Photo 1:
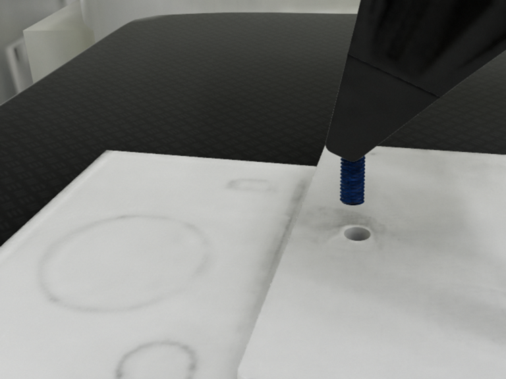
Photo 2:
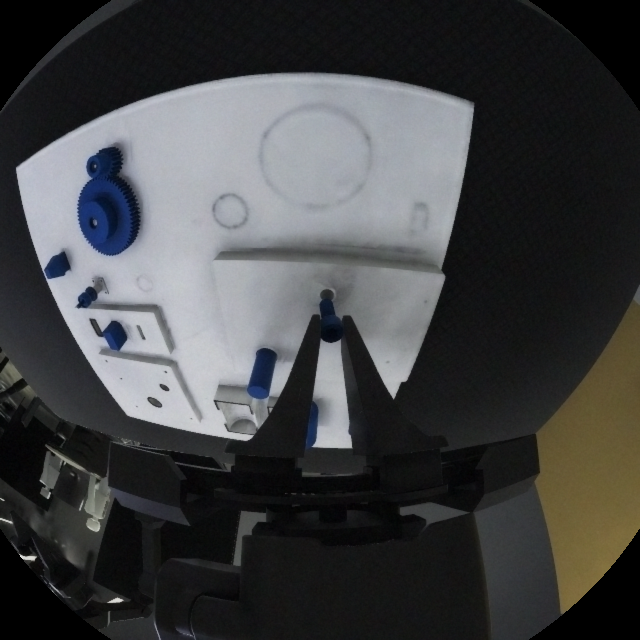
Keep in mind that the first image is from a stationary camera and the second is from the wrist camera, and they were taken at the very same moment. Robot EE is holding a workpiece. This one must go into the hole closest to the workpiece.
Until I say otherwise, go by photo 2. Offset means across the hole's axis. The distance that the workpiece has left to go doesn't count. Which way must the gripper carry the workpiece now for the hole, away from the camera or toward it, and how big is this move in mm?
Away from the camera, 2.1 mm.
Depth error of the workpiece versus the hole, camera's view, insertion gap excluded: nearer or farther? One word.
nearer
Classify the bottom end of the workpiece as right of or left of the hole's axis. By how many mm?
Left, 0.6 mm
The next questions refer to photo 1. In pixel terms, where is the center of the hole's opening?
(357, 233)
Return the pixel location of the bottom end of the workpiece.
(352, 201)
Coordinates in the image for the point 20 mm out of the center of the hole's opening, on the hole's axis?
(359, 181)
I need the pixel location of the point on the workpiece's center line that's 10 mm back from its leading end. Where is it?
(352, 172)
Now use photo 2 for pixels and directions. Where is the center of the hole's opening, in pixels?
(327, 295)
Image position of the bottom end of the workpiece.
(326, 304)
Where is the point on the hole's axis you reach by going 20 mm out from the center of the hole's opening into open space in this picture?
(326, 314)
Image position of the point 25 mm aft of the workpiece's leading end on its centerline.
(331, 330)
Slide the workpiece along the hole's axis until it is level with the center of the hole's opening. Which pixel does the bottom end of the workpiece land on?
(326, 292)
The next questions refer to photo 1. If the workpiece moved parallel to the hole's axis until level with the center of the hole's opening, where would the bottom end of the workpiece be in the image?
(350, 233)
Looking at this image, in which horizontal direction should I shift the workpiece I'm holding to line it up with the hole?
To the right.
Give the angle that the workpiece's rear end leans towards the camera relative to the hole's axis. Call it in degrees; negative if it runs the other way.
-7
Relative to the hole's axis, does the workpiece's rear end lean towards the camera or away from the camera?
Away
